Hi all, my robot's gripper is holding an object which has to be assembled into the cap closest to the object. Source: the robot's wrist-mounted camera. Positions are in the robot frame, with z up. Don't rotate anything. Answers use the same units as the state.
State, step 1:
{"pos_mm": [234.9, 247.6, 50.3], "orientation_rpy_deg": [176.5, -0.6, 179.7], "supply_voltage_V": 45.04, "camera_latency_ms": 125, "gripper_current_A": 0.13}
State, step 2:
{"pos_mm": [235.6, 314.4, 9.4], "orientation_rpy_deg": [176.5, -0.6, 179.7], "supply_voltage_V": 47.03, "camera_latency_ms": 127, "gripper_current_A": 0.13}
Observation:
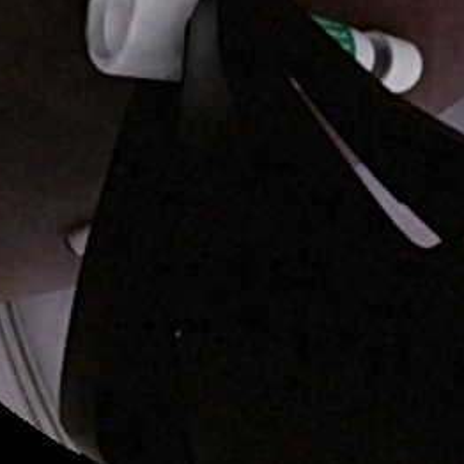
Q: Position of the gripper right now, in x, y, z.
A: [235.6, 314.4, 9.4]
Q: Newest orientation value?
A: [176.5, -0.6, 179.7]
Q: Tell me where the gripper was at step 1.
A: [234.9, 247.6, 50.3]
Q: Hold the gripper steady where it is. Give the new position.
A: [235.6, 314.4, 9.4]
